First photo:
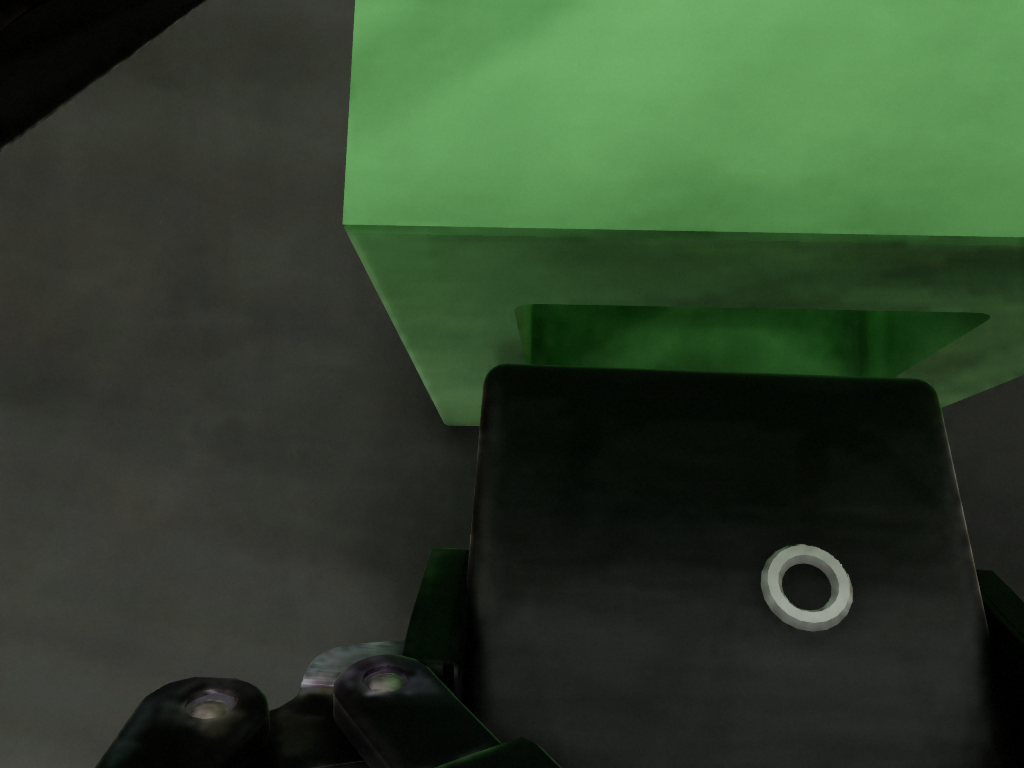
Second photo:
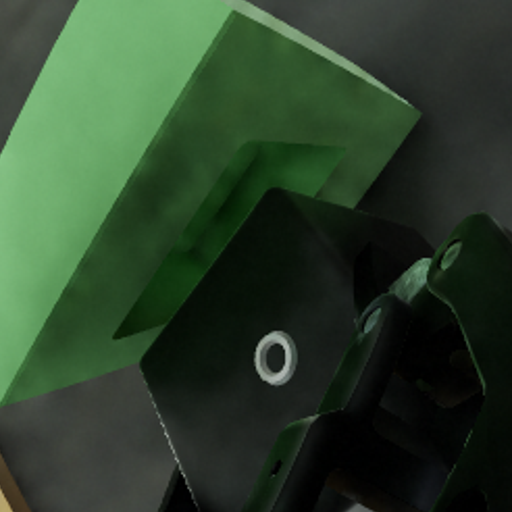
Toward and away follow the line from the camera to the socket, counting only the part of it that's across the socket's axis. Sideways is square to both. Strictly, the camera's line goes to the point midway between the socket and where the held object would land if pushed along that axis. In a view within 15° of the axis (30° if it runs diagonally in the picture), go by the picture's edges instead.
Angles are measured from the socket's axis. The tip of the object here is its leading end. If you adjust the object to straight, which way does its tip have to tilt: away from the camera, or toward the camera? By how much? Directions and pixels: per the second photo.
Toward the camera, 21 degrees
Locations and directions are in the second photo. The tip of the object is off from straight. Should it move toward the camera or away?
toward
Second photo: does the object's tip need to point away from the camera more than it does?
no
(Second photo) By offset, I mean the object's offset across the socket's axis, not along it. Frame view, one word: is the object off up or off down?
down
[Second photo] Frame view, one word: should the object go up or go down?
up
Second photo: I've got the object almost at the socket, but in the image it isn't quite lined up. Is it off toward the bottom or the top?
bottom
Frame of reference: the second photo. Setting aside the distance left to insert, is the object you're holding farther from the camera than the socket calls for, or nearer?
Farther
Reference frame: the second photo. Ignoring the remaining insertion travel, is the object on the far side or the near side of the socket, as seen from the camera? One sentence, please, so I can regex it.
It is on the far side.
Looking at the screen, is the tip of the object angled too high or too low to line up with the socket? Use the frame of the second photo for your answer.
Too high
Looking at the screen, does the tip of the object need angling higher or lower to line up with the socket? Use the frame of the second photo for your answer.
Lower
